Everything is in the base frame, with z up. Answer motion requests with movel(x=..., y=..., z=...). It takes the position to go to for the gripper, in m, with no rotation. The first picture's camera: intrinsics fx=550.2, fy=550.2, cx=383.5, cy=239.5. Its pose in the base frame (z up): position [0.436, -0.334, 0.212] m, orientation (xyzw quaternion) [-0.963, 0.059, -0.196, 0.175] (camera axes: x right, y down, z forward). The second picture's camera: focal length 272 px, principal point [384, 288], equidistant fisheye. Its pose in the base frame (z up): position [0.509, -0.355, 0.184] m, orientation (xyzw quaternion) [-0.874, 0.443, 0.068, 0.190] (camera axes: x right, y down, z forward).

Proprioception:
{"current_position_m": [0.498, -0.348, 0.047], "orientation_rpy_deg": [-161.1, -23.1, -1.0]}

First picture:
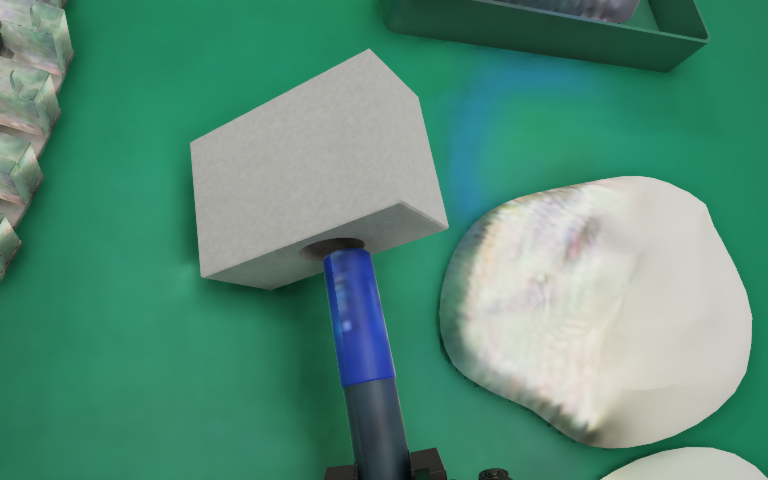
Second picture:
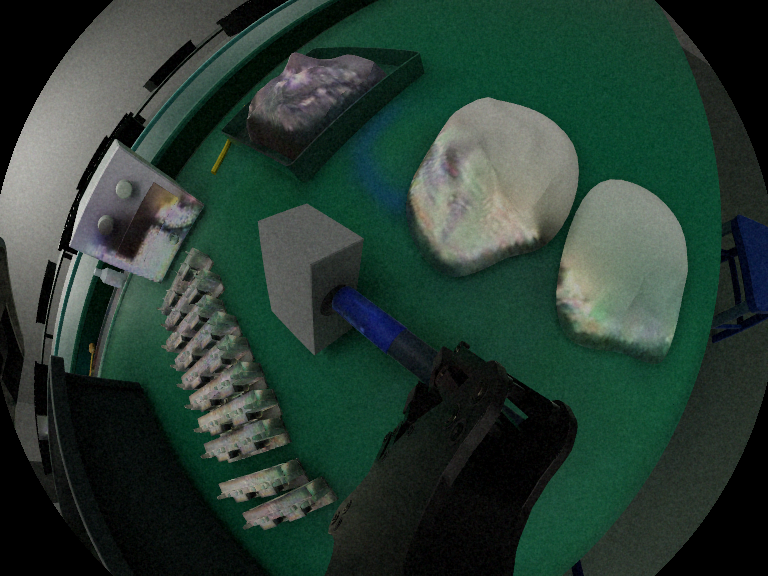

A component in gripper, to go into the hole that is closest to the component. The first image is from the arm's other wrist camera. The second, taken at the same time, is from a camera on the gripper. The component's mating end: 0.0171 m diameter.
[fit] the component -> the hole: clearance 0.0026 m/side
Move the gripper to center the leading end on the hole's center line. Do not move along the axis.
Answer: movel(x=0.494, y=-0.348, z=0.045)

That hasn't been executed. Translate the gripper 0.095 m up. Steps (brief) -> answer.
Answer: Now at [0.498, -0.348, 0.047]
Move by [0.000, 0.000, 0.095]
x: 0.498 + 0.000 = 0.498
y: -0.348 + 0.000 = -0.348
z: 0.047 + 0.095 = 0.142
Answer: movel(x=0.498, y=-0.348, z=0.142)
